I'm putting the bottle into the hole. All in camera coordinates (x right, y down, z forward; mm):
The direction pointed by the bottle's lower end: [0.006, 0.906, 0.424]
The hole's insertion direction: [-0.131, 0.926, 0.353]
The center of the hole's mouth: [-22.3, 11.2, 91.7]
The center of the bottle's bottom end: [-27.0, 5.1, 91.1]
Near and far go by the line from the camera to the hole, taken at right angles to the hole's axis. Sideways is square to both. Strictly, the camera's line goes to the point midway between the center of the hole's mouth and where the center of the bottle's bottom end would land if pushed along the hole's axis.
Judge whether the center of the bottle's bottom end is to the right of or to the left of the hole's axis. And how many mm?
left, 5.0 mm

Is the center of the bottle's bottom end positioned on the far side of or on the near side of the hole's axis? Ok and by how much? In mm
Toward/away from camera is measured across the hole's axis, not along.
far side, 2.8 mm

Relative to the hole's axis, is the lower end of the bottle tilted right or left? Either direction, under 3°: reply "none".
right

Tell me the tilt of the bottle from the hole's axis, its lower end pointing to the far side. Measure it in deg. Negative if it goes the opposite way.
2
